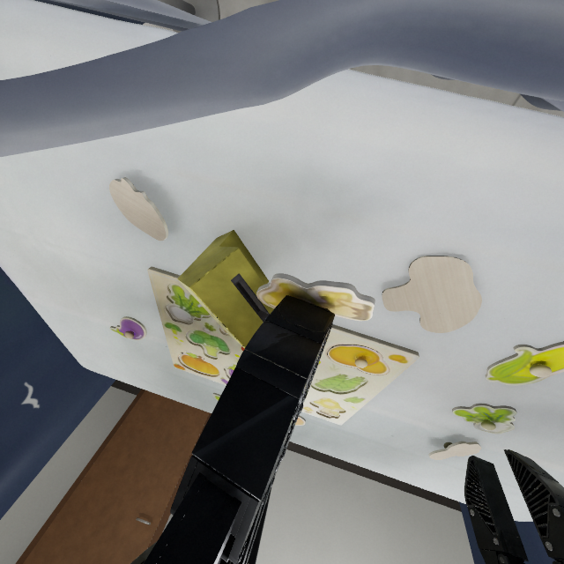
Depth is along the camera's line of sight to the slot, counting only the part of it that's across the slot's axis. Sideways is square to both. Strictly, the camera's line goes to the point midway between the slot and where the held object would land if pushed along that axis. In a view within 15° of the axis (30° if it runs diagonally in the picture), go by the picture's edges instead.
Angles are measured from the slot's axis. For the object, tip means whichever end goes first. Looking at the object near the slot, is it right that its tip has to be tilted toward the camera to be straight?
No
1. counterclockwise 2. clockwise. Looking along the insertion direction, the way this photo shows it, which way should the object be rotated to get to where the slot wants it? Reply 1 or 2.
2
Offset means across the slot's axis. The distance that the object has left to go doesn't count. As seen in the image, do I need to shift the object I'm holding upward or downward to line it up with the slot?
downward
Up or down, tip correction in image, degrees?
Up 16°
